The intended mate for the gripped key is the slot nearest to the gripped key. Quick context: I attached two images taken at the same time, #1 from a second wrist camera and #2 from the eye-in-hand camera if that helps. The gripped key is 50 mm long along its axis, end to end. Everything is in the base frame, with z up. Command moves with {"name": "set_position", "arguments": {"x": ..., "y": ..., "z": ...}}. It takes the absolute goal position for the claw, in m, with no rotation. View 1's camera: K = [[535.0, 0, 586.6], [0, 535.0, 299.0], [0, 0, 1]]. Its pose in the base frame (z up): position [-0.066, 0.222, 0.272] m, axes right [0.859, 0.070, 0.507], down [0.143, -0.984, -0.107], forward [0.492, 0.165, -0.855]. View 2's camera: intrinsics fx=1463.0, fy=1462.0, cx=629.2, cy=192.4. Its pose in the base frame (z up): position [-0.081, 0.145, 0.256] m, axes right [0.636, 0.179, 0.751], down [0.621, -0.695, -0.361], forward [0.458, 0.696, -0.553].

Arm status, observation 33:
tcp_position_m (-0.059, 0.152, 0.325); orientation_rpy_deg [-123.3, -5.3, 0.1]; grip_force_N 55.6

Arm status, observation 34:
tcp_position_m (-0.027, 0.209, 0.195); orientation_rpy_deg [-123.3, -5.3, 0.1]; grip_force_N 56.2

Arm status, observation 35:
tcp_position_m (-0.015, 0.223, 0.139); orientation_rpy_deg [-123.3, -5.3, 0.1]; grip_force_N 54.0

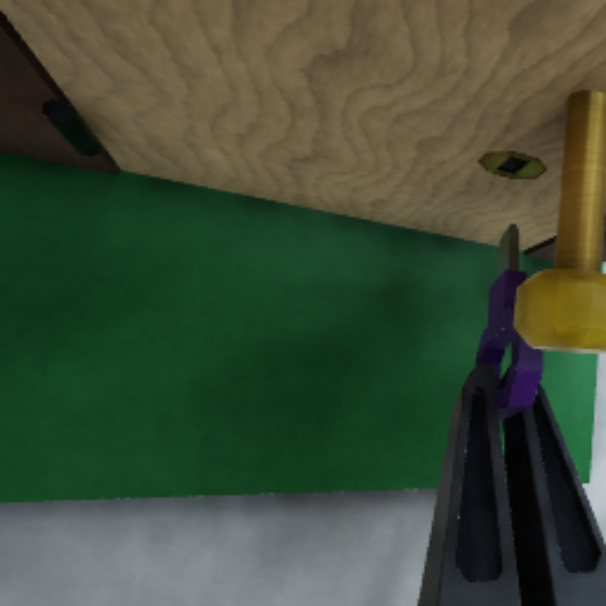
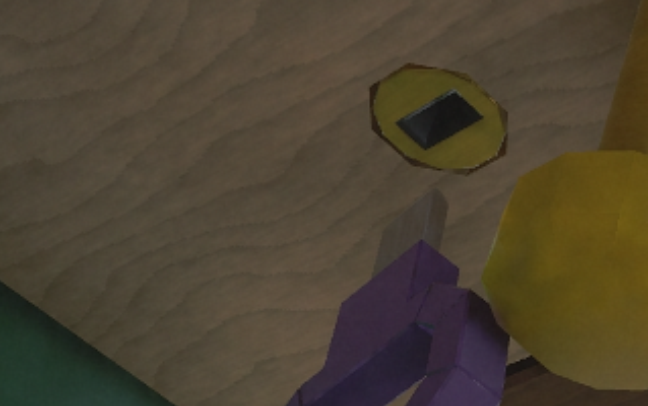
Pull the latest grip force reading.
54.0 N
